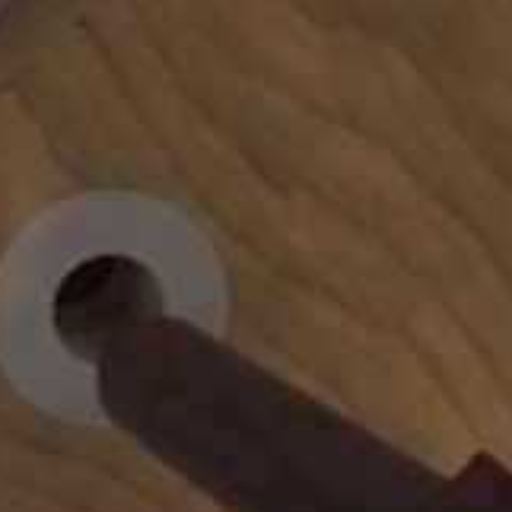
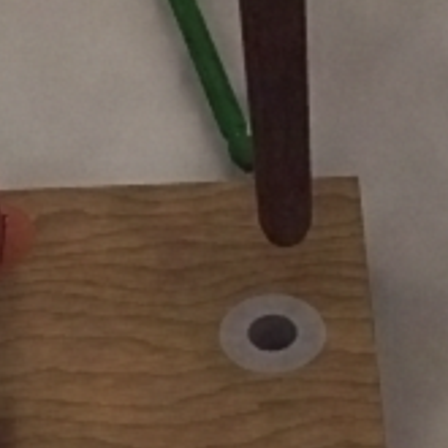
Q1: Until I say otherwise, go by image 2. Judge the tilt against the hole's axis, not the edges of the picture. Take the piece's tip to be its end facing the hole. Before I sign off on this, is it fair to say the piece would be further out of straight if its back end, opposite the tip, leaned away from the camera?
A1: No
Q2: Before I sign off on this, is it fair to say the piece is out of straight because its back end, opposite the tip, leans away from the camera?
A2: No
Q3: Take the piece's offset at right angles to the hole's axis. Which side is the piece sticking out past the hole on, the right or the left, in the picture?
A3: right
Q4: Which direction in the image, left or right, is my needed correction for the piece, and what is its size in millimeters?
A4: Left, 3.5 mm
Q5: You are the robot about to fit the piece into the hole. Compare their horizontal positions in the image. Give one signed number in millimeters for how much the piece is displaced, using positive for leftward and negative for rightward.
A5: -3.5 mm
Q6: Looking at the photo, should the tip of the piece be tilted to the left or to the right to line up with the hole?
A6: To the left.
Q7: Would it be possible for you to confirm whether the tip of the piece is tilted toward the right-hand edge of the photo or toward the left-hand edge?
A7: It is tilted toward the right-hand edge.
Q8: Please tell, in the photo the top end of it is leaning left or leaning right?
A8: left
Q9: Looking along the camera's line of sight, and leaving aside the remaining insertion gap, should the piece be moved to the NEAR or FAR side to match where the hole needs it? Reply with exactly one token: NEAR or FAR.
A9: NEAR
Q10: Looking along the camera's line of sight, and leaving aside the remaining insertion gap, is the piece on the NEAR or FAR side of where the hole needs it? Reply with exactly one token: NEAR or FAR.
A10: FAR
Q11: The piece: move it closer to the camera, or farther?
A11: Closer
